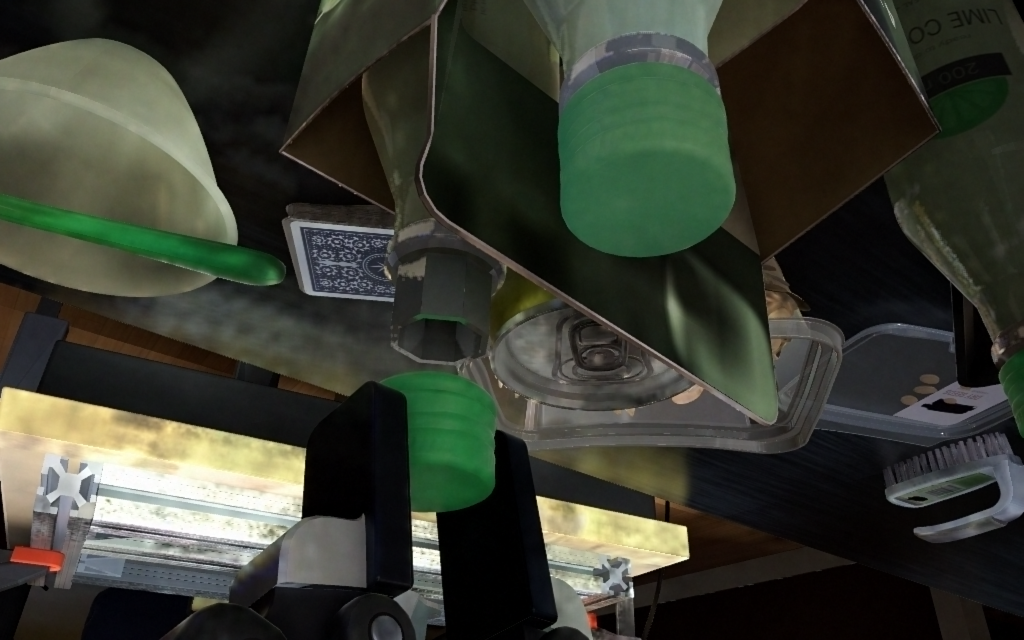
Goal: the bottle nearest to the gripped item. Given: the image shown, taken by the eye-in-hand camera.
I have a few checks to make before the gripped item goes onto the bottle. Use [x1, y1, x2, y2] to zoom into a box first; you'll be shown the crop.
[290, 270, 540, 520]
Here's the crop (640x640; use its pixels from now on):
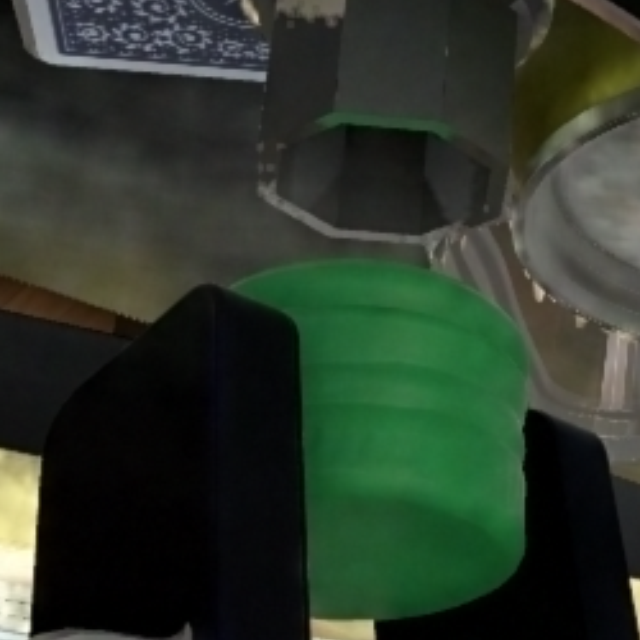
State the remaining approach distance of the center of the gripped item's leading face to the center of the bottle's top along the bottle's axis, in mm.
12.1 mm
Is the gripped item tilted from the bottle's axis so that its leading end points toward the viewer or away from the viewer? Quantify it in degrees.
3° away
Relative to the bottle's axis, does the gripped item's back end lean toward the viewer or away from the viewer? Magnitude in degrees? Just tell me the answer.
3° toward
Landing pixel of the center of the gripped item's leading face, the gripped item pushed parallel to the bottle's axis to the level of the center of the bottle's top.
(370, 196)
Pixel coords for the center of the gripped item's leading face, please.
(357, 334)
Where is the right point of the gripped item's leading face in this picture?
(525, 343)
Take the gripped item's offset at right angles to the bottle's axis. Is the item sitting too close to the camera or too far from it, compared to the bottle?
Too far
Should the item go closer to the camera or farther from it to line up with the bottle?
Closer
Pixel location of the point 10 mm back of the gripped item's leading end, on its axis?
(350, 456)
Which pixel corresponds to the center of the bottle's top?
(381, 182)
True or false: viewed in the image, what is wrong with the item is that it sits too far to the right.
False
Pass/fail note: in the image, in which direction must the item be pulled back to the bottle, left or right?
Right
